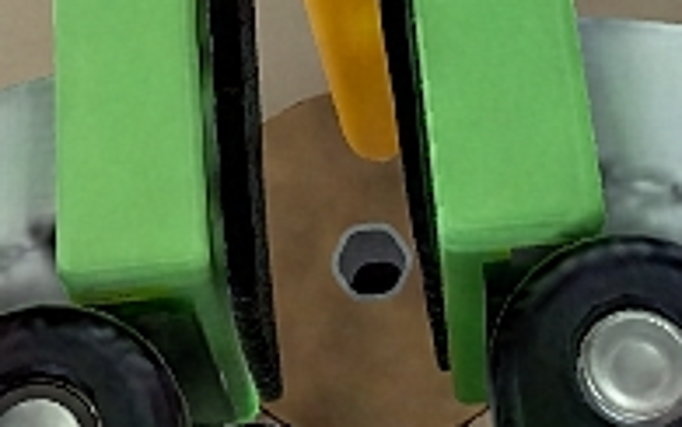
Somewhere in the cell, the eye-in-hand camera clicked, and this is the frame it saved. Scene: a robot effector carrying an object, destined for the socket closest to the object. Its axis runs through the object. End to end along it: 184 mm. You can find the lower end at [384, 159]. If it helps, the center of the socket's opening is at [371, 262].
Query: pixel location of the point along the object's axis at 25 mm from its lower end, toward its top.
[374, 113]

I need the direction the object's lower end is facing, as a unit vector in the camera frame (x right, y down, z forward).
[0.10, 0.34, 0.93]

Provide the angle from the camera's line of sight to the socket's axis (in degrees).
8.9

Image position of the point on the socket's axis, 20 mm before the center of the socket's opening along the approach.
[364, 234]

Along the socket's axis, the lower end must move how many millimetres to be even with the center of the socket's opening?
Hard to tell from nearly end-on: roughly 3 to 29 mm. A side view would settle it.

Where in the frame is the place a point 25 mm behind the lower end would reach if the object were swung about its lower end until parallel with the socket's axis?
[376, 111]

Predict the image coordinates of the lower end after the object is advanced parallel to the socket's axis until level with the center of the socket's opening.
[386, 173]

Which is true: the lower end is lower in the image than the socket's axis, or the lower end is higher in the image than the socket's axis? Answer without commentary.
Higher

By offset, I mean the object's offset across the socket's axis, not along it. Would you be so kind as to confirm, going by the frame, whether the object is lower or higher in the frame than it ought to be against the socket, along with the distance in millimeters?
Higher, 11 mm

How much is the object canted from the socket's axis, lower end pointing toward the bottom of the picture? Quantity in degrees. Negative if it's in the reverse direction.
-0.4

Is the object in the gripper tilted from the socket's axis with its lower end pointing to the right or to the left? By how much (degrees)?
0.5° right

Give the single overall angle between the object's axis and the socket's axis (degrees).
0.6
